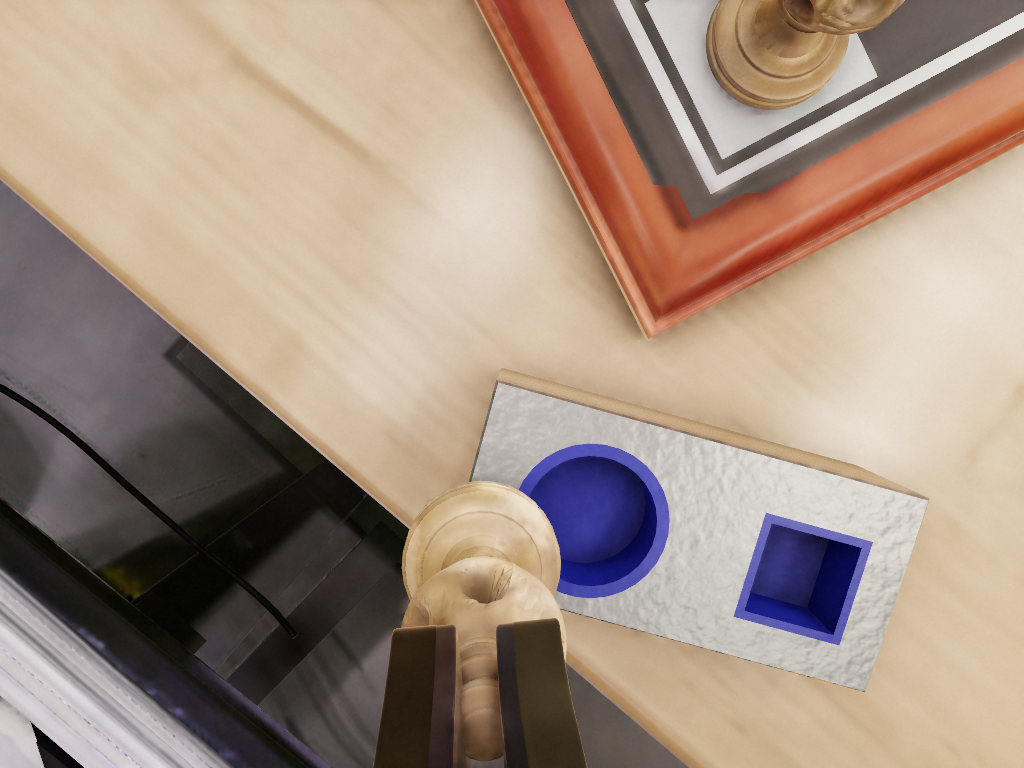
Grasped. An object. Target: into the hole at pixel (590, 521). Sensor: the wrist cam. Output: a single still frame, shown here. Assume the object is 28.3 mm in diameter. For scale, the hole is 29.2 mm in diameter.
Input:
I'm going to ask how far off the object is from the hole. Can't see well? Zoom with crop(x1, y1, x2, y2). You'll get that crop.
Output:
crop(90, 158, 700, 768)
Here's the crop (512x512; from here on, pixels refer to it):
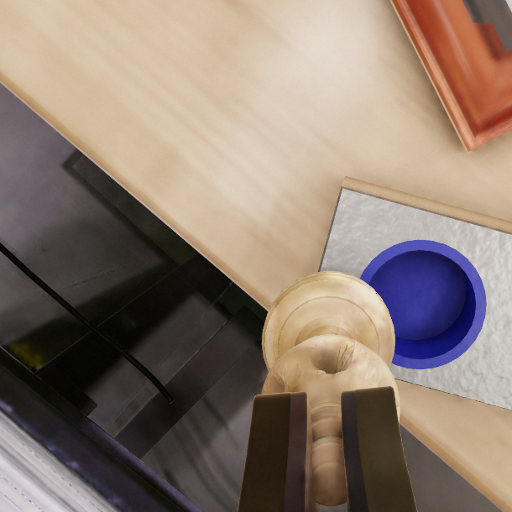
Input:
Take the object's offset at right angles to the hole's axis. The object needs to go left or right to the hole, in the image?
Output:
Right
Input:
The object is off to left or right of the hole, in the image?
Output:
Left
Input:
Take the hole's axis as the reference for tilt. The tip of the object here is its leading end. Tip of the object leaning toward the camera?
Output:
No
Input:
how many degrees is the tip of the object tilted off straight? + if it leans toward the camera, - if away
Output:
-3°
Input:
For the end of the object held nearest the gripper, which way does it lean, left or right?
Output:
right
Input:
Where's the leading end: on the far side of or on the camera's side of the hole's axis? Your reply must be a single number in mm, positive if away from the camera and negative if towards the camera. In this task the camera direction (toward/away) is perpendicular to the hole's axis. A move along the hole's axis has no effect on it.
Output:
-2.5
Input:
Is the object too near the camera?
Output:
Yes
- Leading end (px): (328, 333)
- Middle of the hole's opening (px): (420, 305)
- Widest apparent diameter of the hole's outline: 112 px
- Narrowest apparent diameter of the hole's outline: 108 px
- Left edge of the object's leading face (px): (264, 339)
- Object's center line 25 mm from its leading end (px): (328, 368)
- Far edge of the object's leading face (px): (333, 396)
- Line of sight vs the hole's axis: 16 degrees
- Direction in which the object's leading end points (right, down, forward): [-0.04, -0.03, 1.00]
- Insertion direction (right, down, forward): [0.02, -0.09, 1.00]
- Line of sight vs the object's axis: 14 degrees
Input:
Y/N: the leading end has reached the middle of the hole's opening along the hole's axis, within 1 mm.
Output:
No
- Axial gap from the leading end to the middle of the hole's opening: 27.1 mm
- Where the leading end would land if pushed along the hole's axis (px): (334, 301)
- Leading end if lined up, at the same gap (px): (430, 338)
